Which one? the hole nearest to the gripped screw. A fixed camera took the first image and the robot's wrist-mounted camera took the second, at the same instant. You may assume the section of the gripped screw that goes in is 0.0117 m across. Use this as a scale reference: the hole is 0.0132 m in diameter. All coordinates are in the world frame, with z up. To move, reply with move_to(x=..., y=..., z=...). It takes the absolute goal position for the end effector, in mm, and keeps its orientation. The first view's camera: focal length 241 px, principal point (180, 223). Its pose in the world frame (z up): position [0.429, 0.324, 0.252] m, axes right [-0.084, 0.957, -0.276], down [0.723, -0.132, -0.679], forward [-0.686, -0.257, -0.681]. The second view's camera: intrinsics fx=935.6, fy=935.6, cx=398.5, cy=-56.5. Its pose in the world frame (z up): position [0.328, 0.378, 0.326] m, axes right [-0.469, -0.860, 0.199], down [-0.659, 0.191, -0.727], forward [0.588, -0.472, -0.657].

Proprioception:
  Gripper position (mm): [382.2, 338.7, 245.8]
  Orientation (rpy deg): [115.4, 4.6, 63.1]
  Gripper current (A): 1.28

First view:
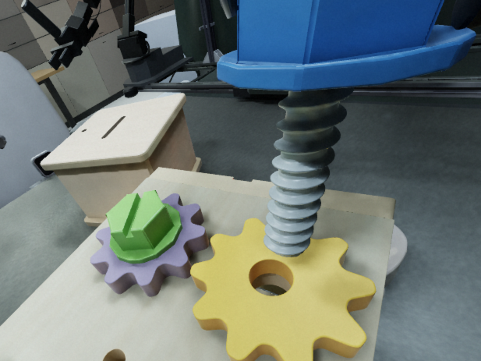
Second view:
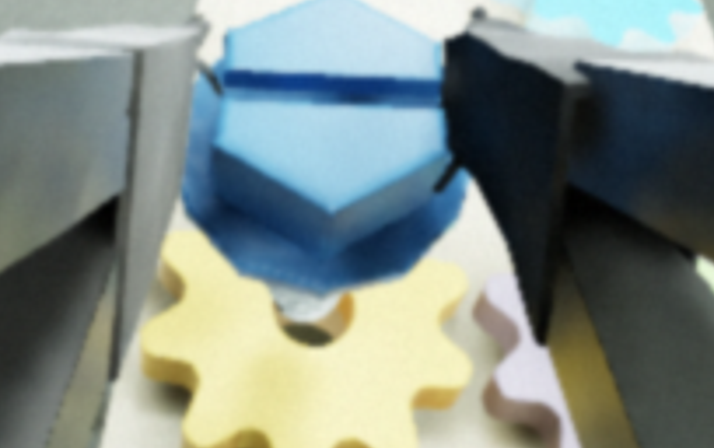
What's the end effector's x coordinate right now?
382.2 mm

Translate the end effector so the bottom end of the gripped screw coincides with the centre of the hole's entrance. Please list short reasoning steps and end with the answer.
Now at [382.2, 338.7, 245.8]
Move by [2.0, -4.2, -13.0]
x: 382.2 + 2.0 = 384.2
y: 338.7 - 4.2 = 334.5
z: 245.8 - 13.0 = 232.8
Final answer: move_to(x=384.2, y=334.5, z=232.8)
